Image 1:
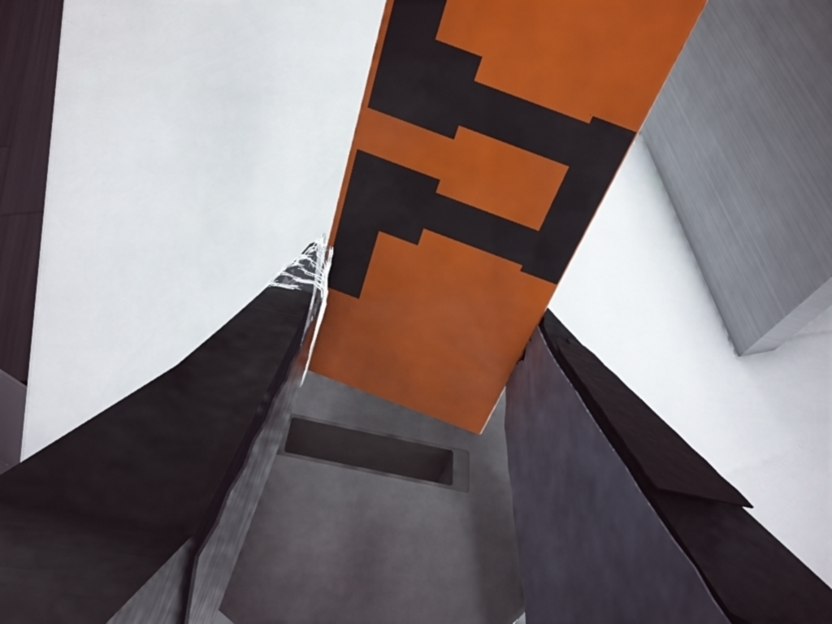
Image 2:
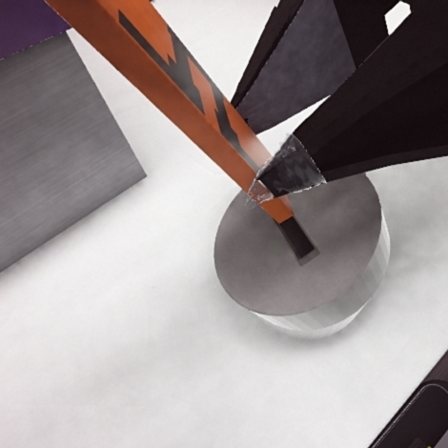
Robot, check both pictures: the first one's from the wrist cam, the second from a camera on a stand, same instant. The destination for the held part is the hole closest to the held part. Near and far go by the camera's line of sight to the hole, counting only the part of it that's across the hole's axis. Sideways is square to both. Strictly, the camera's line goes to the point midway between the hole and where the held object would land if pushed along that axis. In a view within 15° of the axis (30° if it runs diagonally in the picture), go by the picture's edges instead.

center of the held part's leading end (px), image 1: [393, 388]
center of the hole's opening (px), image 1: [371, 451]
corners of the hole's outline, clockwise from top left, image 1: [292, 416], [453, 450], [452, 486], [283, 451]
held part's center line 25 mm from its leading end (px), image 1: [434, 280]
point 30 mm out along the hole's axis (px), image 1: [407, 359]
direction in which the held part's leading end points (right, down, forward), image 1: [-0.27, 0.75, 0.61]
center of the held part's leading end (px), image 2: [275, 188]
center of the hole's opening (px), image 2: [289, 228]
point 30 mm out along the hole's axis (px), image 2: [260, 191]
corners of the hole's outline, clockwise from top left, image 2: [267, 209], [281, 199], [315, 248], [298, 260]
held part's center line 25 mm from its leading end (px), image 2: [238, 147]
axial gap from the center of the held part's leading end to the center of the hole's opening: 27.6 mm
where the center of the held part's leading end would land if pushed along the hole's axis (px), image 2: [300, 223]
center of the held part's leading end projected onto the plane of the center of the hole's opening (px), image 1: [361, 472]
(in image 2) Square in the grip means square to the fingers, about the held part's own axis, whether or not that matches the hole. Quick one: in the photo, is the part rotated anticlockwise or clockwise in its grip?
It's rotated clockwise in its grip.
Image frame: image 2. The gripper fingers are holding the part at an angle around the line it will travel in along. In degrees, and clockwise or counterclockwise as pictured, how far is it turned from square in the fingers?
13.5 degrees, clockwise
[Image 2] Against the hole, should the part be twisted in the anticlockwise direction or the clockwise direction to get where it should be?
anticlockwise
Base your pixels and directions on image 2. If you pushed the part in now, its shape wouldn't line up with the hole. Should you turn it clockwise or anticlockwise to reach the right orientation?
Turn it anticlockwise.
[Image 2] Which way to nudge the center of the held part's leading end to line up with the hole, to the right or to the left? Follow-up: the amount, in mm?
left, 5.6 mm
